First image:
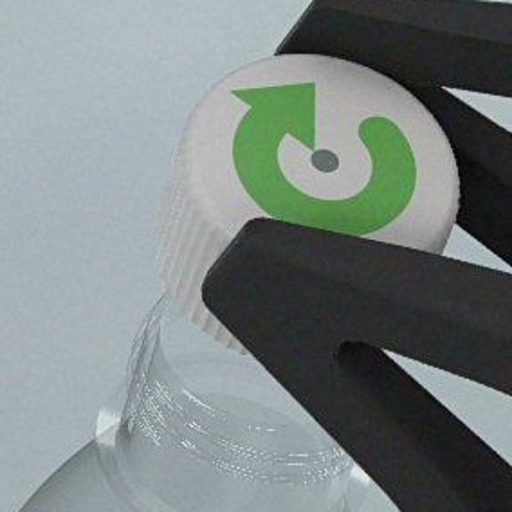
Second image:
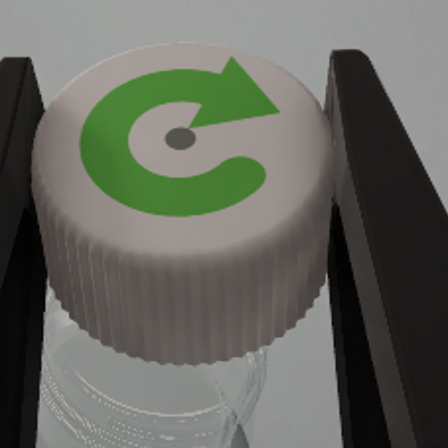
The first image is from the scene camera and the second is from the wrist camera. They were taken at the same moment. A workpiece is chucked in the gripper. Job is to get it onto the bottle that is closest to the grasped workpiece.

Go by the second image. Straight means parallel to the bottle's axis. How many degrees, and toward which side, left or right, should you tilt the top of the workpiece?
13 degrees, right

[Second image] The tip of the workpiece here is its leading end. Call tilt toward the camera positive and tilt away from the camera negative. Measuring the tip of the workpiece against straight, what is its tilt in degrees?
-5°

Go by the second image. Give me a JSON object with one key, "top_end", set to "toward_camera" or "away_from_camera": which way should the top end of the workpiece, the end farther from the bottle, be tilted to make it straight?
{"top_end": "away_from_camera"}
